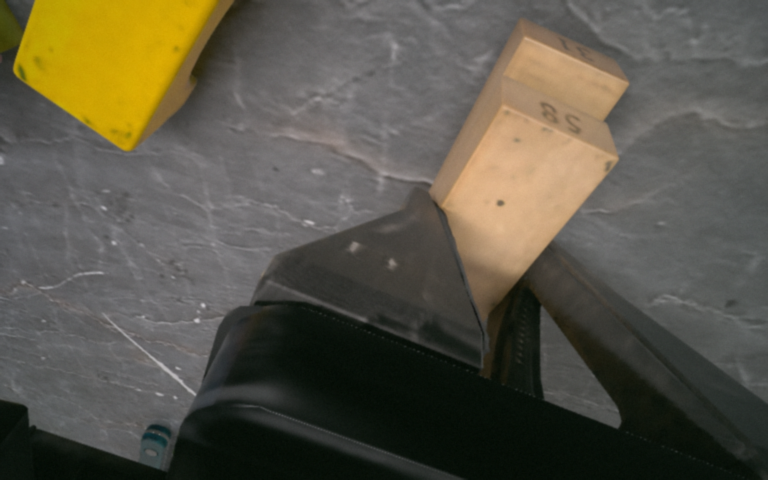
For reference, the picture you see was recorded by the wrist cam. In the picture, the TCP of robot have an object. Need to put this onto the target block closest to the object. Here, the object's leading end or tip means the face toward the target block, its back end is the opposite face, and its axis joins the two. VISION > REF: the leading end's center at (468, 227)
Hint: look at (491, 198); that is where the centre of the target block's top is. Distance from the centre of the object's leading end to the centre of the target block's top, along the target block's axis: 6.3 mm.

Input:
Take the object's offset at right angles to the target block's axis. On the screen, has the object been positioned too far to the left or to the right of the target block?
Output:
It has been positioned too far to the left.

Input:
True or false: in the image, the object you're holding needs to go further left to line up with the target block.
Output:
False

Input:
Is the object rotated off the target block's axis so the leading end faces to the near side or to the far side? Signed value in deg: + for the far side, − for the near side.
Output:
-2

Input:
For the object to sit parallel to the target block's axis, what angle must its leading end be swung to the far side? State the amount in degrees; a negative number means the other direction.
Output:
+2

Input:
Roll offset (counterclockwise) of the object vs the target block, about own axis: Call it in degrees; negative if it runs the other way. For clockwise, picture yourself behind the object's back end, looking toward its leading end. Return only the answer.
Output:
-1

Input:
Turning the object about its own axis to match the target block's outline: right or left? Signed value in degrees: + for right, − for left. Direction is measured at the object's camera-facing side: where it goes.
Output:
-1

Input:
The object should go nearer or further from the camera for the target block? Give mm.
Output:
Nearer, 4.5 mm.

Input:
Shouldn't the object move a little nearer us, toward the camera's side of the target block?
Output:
Yes

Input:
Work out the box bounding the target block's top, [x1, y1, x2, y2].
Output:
[389, 32, 634, 310]

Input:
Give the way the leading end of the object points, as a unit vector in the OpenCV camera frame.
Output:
[0.16, -0.63, 0.76]

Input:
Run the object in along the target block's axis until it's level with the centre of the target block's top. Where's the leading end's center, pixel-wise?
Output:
(469, 213)

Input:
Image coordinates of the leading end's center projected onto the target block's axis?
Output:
(491, 212)

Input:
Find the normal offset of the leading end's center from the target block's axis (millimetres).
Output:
7.1 mm
